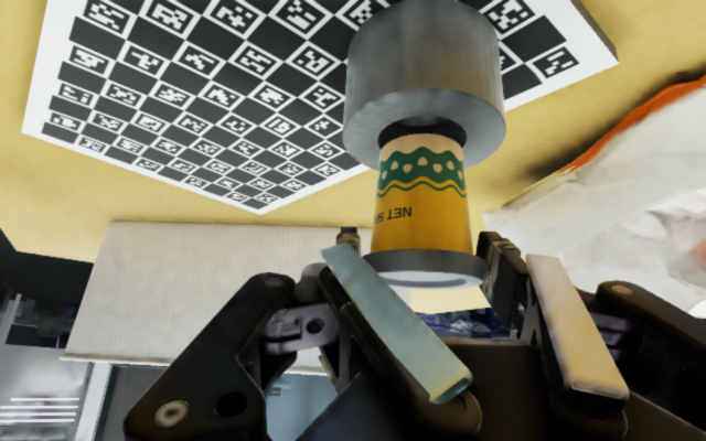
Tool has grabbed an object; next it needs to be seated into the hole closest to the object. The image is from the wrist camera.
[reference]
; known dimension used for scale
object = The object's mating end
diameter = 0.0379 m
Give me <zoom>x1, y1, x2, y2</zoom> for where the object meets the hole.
<zoom>310, 50, 560, 300</zoom>
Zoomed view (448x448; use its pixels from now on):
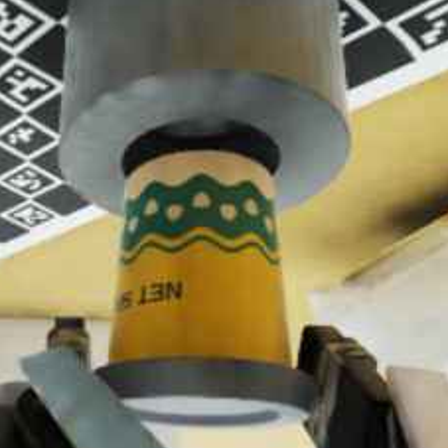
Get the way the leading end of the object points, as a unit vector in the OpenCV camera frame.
[0.05, -0.96, 0.29]
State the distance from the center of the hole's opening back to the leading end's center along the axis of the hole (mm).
6 mm
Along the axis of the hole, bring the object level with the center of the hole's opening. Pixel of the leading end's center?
(197, 164)
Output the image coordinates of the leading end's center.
(197, 185)
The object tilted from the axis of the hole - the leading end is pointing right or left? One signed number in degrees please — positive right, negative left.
0.3
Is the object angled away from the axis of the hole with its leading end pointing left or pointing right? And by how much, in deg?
Right, 0.3°
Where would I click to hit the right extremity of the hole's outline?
(280, 161)
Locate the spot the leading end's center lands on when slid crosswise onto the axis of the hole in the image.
(199, 185)
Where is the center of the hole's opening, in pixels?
(199, 164)
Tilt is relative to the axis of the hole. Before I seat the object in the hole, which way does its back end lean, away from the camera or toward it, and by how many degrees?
Away from the camera, by 3.5 degrees.
